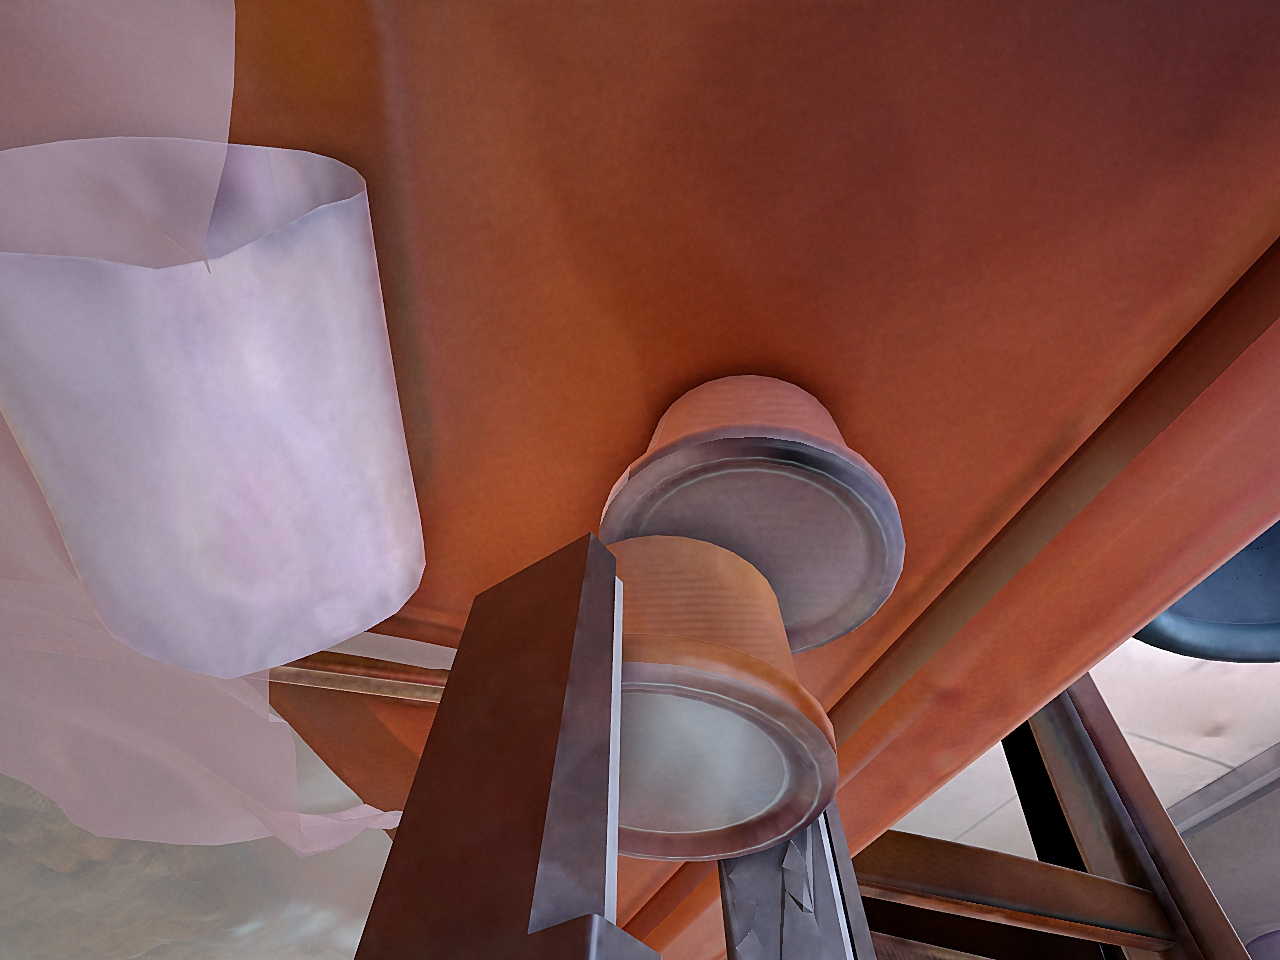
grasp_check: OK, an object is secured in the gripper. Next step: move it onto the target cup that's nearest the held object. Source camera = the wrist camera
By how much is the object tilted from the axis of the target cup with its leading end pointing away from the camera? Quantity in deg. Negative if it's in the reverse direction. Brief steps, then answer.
If it were straight, the object would be seen about 48° from end-on
It's seen about 49° from end-on
Its back end leans 49 - 48 = 1° away from the camera, so its leading end points towards the camera
Final answer: -1
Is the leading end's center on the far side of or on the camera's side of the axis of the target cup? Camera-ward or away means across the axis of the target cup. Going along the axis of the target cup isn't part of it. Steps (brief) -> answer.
Leading end at (669, 608), target cup at (747, 566)
Gap along the axis ≈ 1.9 mm
Pushed straight on, it lands at (670, 598)
Its miss has a component of 35.7 px away from the camera
Scale that way ≈ 5.09 px/mm
Offset = 35.7 / 5.09 = 7.0 mm
Final answer: Far side
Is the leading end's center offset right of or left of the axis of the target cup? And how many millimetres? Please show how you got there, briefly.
Leading end at (669, 608), target cup at (747, 566)
Gap along the axis ≈ 1.9 mm
Pushed straight on, it lands at (670, 598)
Its miss has a component of 76.3 px left
Scale that way ≈ 7.27 px/mm
Offset = 76.3 / 7.27 = 10.5 mm
Final answer: Left, 10.5 mm
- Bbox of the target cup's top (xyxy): [597, 441, 905, 663]
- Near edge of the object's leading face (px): (668, 529)
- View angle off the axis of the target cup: 45 degrees
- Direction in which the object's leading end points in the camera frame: [0.10, -0.63, 0.77]
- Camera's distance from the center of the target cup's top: 10.4 cm
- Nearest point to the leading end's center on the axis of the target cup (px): (747, 576)
